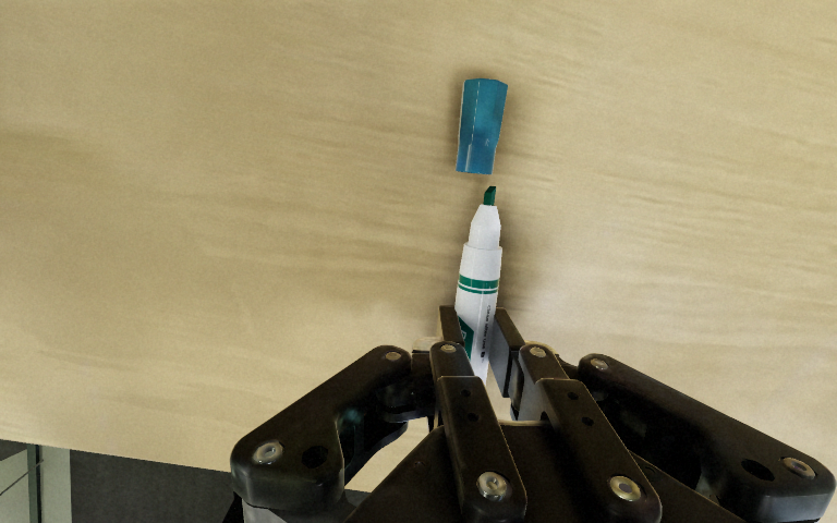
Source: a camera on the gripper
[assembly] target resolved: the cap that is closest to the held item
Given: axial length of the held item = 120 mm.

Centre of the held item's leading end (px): [491, 186]
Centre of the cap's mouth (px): [473, 173]
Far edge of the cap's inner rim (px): [474, 173]
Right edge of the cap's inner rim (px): [490, 174]
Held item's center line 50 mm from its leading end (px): [476, 302]
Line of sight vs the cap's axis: 89°
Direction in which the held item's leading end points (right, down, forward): [0.09, -0.97, -0.25]
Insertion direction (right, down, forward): [0.10, -0.97, -0.23]
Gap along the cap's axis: 4 mm
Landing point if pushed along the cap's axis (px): [493, 175]
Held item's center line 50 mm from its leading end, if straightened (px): [475, 303]

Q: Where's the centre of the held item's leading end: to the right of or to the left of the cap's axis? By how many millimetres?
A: Right, 8 mm

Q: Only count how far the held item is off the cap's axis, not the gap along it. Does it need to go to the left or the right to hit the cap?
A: left
